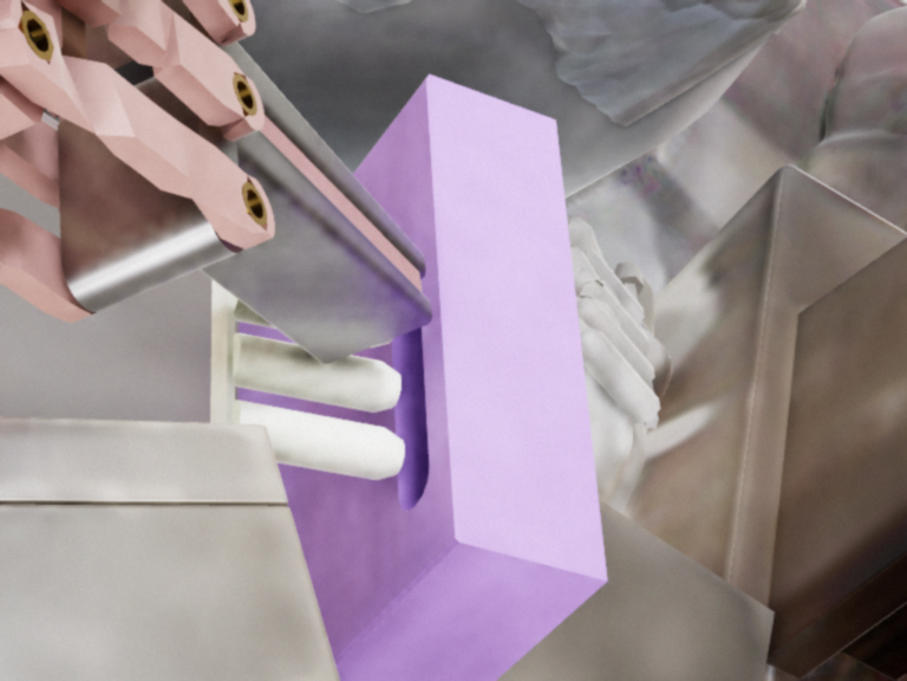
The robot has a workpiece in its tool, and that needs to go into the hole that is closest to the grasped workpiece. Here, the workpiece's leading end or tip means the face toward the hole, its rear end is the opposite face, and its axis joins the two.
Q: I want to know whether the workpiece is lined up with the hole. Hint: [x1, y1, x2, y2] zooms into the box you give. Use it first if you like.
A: [140, 121, 700, 681]
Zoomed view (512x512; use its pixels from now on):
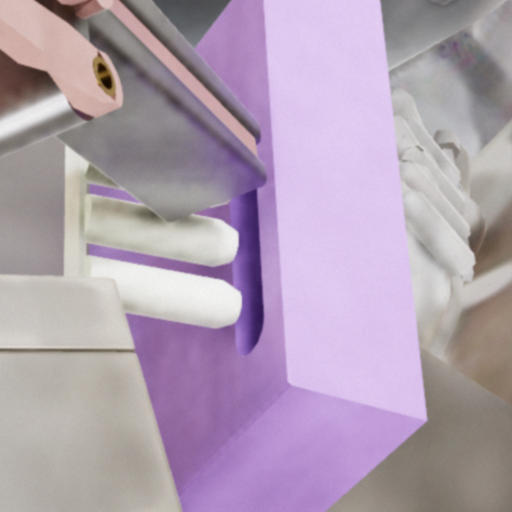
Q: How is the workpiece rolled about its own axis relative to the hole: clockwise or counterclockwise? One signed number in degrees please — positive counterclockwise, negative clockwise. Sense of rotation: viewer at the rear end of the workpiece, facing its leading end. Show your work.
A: Across its leading end, its midline runs from [226, 116] to [236, 324]
Matched to the hole, that would run from [224, 118] to [237, 322]
So it's rolled about 2° clockwise
=> -2
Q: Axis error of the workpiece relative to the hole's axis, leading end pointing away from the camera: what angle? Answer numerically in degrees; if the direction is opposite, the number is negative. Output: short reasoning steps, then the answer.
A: Leading end at [231, 216]
30 mm back along its center line: [73, 185]
If it were straight, that would be at [80, 171]
The difference has a component of 4.2 px farther from the camera
At about 1.84 px/mm, that's 4.2 / 1.84 = 2.3 mm
Its rear end leans asin(2.3 / 30) = 4° that way, so its leading end points closer to the camera
=> -4
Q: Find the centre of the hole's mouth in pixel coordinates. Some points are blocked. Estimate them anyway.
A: [245, 239]
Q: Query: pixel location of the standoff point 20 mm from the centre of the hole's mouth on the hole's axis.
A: [146, 210]
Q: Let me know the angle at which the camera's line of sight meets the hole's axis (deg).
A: 66°
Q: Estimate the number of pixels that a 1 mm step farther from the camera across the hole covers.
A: 2.2
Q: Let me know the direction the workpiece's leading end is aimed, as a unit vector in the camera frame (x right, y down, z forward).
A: [0.92, 0.19, 0.35]
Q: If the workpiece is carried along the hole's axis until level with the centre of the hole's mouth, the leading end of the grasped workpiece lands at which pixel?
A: [248, 221]
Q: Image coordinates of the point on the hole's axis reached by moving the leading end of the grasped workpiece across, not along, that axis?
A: [228, 234]
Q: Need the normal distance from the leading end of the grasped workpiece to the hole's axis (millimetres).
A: 3.3 mm
